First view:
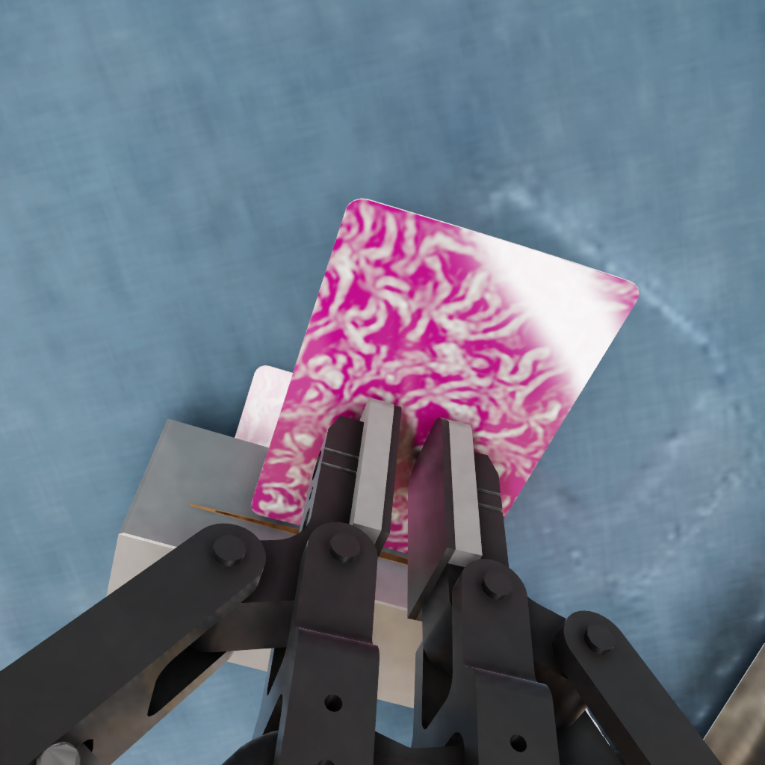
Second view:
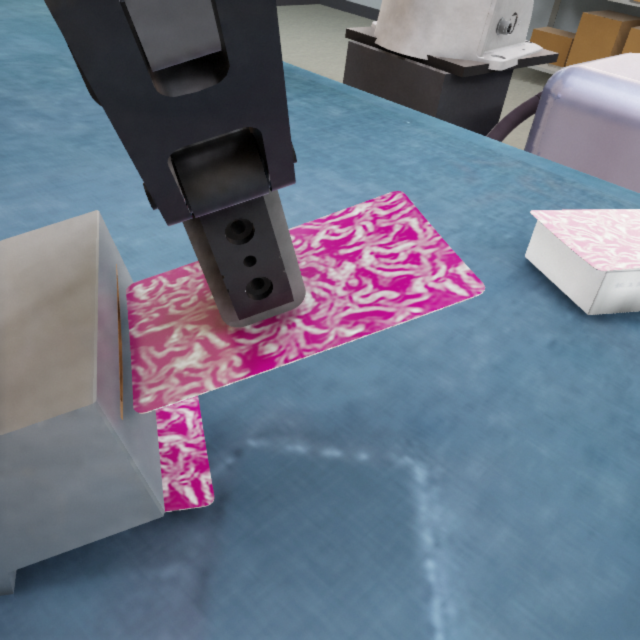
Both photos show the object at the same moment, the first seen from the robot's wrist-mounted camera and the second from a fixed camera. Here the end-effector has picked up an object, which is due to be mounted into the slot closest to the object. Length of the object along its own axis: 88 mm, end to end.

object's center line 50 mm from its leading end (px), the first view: (431, 392)
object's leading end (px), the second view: (129, 343)
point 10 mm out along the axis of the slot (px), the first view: (342, 514)
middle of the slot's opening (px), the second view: (119, 331)
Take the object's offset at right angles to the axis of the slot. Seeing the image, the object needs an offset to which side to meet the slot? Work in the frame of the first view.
The left
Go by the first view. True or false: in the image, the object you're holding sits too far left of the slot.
False
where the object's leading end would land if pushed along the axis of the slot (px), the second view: (120, 346)
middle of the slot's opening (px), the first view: (331, 540)
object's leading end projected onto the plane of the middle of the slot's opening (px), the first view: (359, 548)
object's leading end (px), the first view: (362, 541)
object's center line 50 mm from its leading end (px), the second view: (309, 280)
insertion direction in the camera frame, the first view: [-0.31, 0.74, 0.60]
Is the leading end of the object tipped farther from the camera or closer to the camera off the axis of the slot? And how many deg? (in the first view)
farther, 1°
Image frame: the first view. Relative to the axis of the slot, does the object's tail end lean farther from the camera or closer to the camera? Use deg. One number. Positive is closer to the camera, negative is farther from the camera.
1
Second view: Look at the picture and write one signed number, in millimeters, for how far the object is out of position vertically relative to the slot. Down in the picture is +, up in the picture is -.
+4.0 mm
